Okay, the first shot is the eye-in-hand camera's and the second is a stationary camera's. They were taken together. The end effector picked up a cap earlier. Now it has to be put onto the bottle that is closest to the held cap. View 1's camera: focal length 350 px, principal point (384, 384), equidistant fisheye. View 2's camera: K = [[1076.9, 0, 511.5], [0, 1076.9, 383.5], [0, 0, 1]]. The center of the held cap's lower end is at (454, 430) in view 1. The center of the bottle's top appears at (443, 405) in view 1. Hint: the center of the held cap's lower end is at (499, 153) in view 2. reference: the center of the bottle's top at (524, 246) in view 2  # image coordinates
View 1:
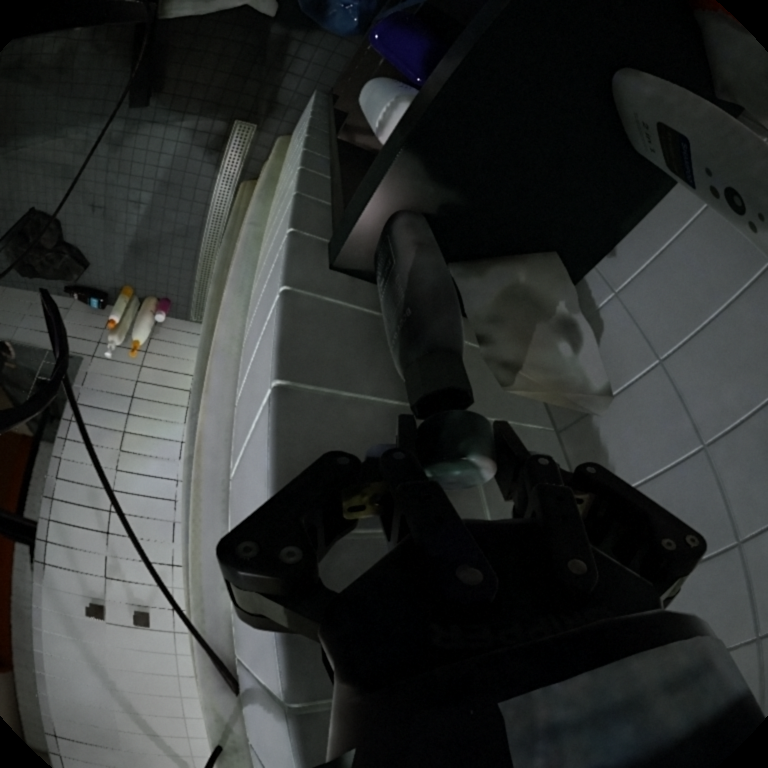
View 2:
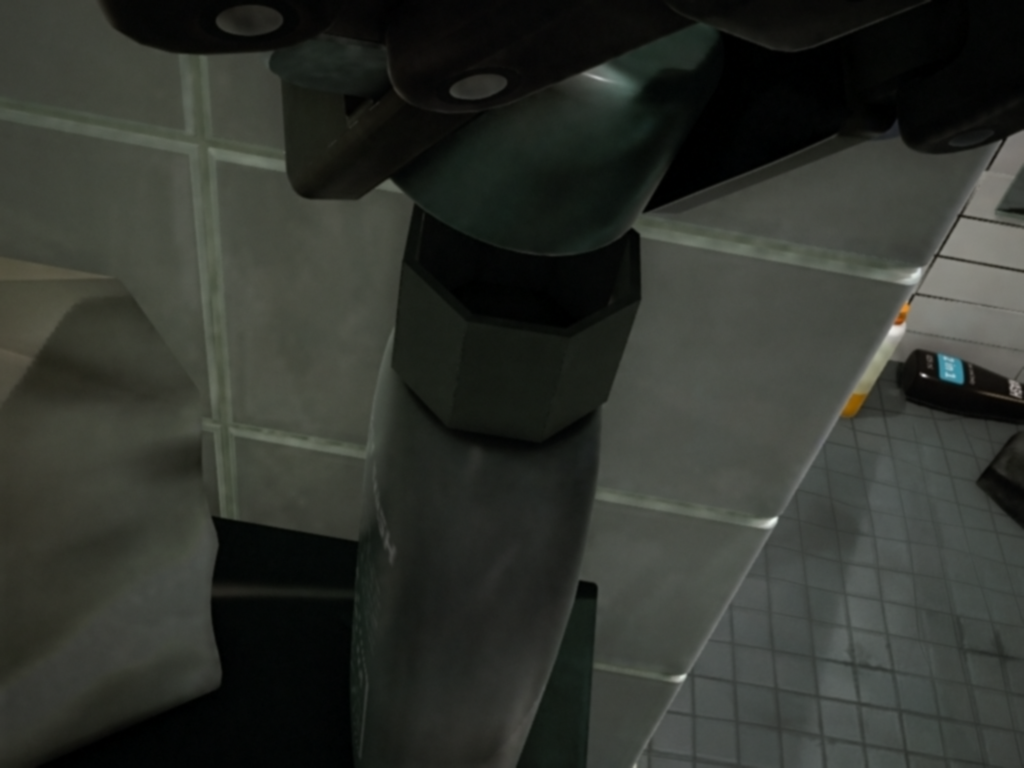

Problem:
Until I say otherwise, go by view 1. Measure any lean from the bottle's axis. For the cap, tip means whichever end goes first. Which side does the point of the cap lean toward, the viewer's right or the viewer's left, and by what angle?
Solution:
The viewer's right, 9°
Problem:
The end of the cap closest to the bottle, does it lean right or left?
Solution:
It leans right.
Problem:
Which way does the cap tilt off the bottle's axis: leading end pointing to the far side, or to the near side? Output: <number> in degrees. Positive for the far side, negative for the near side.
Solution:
+7
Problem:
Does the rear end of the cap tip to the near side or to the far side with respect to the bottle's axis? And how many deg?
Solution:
near side, 7°
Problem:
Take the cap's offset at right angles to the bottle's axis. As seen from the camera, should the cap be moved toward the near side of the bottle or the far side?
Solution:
near
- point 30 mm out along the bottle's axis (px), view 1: (459, 465)
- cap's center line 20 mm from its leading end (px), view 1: (456, 469)
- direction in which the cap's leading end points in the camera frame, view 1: [0.05, -0.78, 0.62]
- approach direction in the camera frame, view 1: [-0.14, -0.82, 0.56]
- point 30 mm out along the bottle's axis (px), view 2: (569, 28)
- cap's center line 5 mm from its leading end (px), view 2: (514, 119)
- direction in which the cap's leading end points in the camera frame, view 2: [-0.35, 0.63, 0.70]
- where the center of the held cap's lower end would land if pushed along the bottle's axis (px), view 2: (486, 226)
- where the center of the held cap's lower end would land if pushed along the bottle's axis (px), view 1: (448, 409)
